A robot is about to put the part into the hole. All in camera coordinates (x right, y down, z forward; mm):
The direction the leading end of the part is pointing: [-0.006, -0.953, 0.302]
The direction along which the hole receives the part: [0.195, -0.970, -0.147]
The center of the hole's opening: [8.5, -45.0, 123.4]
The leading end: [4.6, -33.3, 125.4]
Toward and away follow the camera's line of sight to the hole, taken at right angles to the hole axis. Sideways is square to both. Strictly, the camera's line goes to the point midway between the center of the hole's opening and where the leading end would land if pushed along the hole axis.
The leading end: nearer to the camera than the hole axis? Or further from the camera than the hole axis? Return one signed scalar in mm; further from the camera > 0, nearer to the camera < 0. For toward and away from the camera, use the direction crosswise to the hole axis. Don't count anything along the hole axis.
0.2
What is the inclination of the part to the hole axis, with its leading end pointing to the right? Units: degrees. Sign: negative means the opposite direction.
-11
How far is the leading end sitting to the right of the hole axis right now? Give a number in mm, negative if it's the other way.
-1.6
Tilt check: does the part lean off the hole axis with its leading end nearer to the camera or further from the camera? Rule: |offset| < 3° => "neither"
Further
